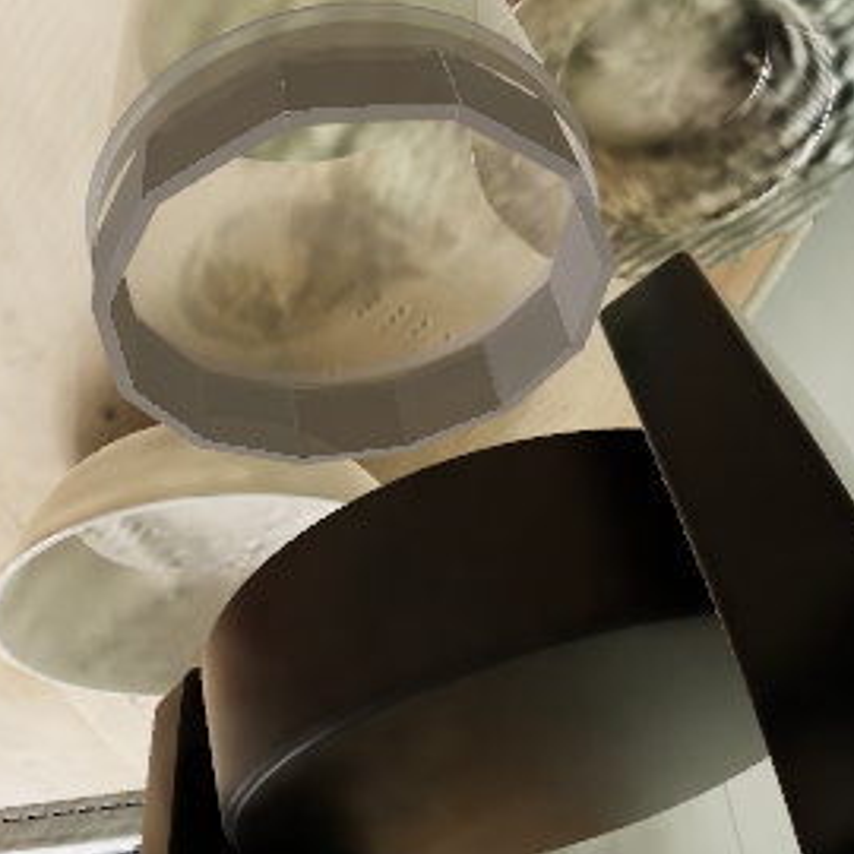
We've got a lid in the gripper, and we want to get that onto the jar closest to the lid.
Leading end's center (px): (515, 641)
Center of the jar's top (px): (360, 322)
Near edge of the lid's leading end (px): (482, 444)
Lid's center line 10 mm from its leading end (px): (550, 752)
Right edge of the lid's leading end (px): (791, 561)
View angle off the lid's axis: 64°
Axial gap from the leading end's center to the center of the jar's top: 26 mm
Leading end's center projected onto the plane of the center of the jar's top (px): (448, 387)

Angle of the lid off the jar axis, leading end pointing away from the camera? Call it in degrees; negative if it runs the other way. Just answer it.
8

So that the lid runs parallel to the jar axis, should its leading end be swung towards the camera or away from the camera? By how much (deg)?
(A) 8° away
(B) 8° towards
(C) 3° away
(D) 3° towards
B

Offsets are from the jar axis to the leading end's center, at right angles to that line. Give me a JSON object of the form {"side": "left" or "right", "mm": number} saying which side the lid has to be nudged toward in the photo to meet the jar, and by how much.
{"side": "left", "mm": 6}

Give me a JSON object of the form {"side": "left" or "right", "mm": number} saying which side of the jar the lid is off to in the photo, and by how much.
{"side": "right", "mm": 6}

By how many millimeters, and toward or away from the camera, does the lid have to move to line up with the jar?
12 mm toward the camera.

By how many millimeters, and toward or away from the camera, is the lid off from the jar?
12 mm away from the camera.
